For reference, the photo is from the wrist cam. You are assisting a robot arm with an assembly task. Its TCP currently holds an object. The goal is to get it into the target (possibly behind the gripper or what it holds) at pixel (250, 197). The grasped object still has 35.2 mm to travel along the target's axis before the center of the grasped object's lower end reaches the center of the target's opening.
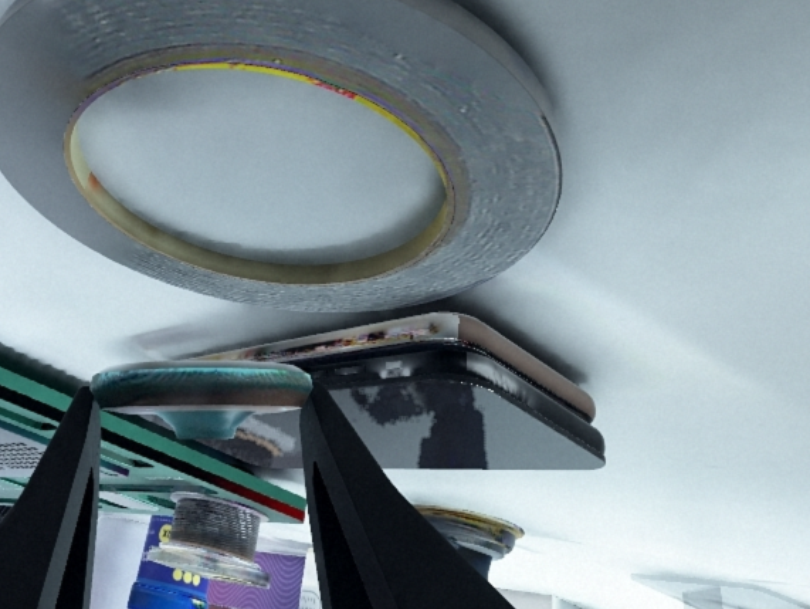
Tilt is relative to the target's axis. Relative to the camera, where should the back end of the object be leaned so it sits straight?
Toward the camera

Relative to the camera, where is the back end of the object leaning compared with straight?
Away from the camera

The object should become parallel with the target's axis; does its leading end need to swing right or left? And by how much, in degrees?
Right, 13.1°

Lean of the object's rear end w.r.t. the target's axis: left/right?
Right

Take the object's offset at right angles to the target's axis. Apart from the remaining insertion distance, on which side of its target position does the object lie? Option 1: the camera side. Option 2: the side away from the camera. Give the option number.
2

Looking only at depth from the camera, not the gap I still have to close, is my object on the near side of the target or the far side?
It's on the far side.

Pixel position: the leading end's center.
(201, 366)

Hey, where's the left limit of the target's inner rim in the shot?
(70, 158)

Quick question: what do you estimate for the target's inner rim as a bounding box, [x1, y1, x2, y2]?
[69, 68, 446, 284]

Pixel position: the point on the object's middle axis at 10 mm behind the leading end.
(201, 418)

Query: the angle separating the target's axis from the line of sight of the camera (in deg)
58.3°

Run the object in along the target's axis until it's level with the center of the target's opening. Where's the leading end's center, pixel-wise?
(234, 217)
